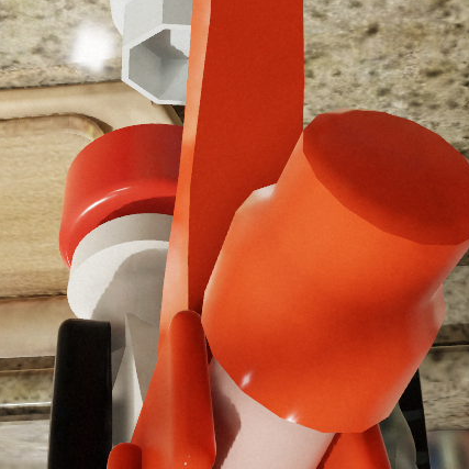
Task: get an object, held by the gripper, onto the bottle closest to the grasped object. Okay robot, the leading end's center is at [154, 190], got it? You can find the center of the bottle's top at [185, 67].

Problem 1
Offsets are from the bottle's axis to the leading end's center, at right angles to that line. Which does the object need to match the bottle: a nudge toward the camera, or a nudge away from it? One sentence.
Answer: It needs a nudge toward the camera.
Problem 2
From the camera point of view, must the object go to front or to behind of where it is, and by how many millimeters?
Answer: To front, 3.1 mm
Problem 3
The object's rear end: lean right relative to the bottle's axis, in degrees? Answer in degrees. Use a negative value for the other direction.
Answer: 2.1
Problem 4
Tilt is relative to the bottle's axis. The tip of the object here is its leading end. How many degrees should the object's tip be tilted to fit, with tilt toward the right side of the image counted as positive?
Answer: 2.1°
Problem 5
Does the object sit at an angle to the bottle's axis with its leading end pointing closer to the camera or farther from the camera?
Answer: Farther
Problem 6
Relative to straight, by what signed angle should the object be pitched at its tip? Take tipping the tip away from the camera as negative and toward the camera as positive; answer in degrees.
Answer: +13.8°
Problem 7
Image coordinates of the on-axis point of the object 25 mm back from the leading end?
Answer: [154, 302]
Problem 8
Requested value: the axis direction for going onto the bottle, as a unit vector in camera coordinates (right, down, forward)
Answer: [0.02, -0.76, 0.65]
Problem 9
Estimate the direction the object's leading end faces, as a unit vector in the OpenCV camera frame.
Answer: [-0.02, -0.59, 0.81]
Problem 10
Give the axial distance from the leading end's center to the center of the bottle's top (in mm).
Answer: 27.1
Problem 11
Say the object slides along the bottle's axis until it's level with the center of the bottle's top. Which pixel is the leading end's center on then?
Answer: [158, 76]
